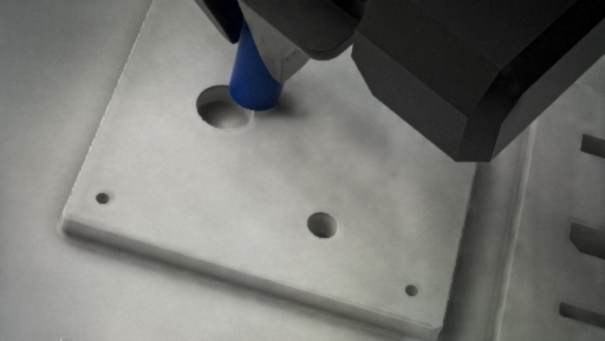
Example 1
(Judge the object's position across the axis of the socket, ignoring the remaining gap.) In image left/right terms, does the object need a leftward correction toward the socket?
Yes

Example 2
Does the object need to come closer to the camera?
Yes.

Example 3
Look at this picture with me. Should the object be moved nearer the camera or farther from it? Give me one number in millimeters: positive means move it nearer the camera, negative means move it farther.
+8.1 mm
